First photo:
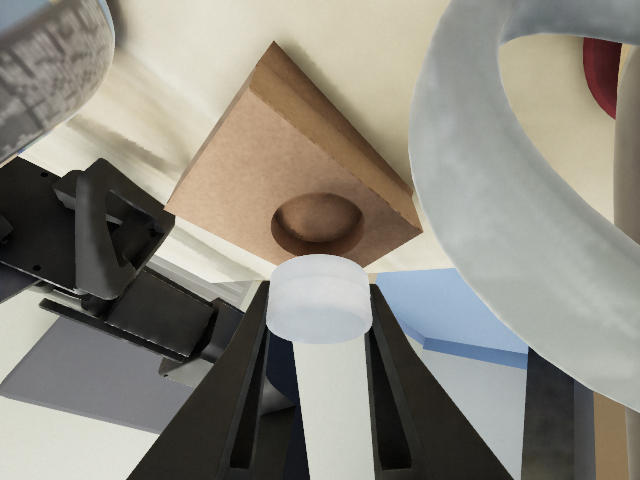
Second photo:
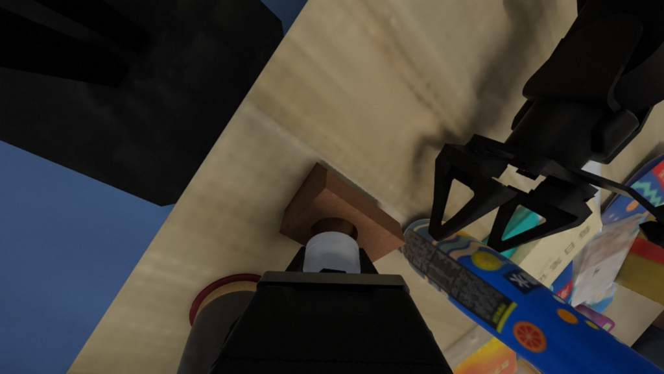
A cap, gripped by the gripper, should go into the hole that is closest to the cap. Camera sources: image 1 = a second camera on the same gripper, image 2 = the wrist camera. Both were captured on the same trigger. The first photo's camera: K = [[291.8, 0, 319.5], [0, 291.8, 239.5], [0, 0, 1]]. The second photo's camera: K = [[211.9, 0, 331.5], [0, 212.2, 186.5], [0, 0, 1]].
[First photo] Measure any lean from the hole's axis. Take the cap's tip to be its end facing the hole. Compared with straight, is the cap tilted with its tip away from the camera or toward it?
It's tilted with its tip toward the camera.
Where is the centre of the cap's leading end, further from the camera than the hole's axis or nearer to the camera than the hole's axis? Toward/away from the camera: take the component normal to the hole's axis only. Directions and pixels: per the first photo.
Further
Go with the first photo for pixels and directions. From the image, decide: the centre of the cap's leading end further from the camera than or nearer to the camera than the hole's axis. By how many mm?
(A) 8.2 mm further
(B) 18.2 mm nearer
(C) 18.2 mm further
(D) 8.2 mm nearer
A
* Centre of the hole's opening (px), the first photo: (318, 229)
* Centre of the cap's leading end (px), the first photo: (319, 281)
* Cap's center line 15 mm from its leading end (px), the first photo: (319, 315)
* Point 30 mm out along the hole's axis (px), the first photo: (318, 285)
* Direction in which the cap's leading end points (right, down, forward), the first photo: [0.00, -0.78, 0.62]
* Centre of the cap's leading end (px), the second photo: (332, 250)
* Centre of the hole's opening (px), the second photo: (333, 234)
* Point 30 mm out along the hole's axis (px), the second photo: (332, 264)
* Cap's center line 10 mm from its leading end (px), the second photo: (332, 260)
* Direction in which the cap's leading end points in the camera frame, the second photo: [0.02, -0.54, 0.84]
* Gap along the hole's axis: 22.7 mm
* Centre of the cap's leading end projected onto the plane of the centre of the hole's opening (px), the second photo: (333, 228)
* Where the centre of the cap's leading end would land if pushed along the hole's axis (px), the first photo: (318, 241)
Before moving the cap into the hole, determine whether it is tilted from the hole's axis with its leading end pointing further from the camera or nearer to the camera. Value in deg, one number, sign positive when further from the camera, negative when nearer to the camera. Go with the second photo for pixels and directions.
+4
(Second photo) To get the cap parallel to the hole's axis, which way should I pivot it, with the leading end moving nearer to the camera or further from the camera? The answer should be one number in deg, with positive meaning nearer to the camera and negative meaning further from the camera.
+4
